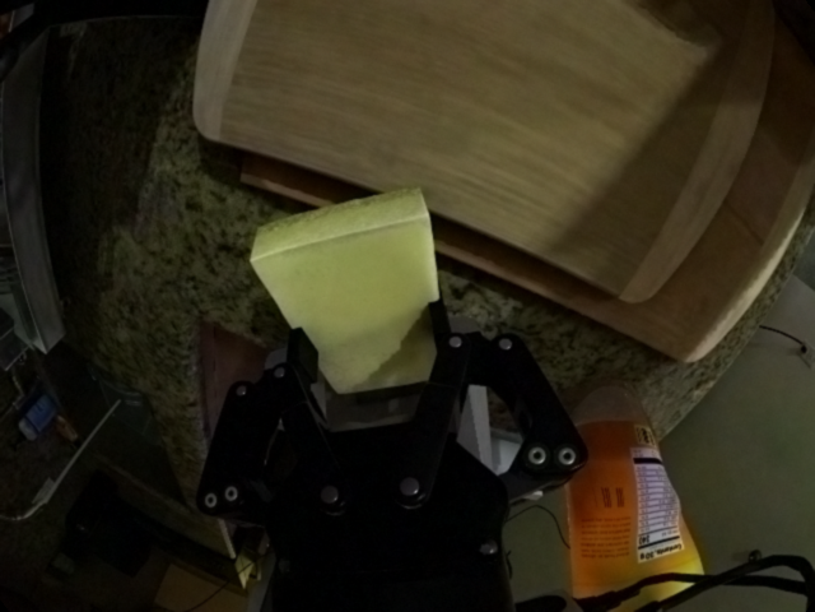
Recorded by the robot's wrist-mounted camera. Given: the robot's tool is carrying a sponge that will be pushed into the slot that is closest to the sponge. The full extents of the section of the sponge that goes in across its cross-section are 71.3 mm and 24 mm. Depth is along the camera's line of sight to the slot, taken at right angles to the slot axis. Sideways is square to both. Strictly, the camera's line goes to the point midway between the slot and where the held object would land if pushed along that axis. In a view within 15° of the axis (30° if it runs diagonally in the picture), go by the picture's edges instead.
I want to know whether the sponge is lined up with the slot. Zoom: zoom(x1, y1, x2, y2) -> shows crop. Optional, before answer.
zoom(120, 100, 520, 500)
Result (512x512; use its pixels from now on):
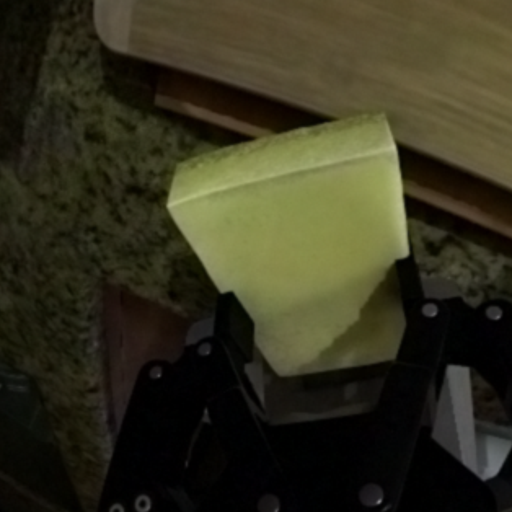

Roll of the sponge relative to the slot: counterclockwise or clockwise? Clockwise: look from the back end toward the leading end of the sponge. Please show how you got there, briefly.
Across its leading end, its midline runs from (280, 360) to (419, 334)
Matched to the slot, that would run from (280, 356) to (419, 338)
So it's rolled about 3° counterclockwise
Final answer: Counterclockwise

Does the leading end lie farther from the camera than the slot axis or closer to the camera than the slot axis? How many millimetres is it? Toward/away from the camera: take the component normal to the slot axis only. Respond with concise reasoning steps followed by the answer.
Leading end at (348, 348), slot at (347, 359)
Gap along the axis ≈ 11.0 mm
Pushed straight in, it lands at (357, 353)
Its miss has a component of 5.7 px closer to the camera
Scale that way ≈ 1.75 px/mm
Offset = 5.7 / 1.75 = 3.3 mm
Final answer: Closer, 3.3 mm

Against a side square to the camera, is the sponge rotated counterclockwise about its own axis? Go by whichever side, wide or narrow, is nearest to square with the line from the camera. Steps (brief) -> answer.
Across its leading end, its midline runs from (280, 360) to (419, 334)
Square to the camera, that would run from (282, 374) to (414, 321)
So it's rolled about 13° clockwise
Final answer: No

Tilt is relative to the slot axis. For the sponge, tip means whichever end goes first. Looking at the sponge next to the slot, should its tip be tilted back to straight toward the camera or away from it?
Its tip should be tilted back toward the camera.

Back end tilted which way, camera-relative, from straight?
Toward the camera.

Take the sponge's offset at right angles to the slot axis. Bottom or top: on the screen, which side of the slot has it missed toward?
top

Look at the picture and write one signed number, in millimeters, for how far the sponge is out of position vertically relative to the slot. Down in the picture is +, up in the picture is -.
-5.2 mm

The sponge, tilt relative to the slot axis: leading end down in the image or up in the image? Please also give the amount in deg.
Down, 18°

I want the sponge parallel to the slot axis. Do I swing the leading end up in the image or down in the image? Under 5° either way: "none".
Up
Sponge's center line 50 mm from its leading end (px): (323, 286)
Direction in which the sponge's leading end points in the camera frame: [0.16, 0.64, 0.76]
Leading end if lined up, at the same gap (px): (338, 354)
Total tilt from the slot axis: 19°
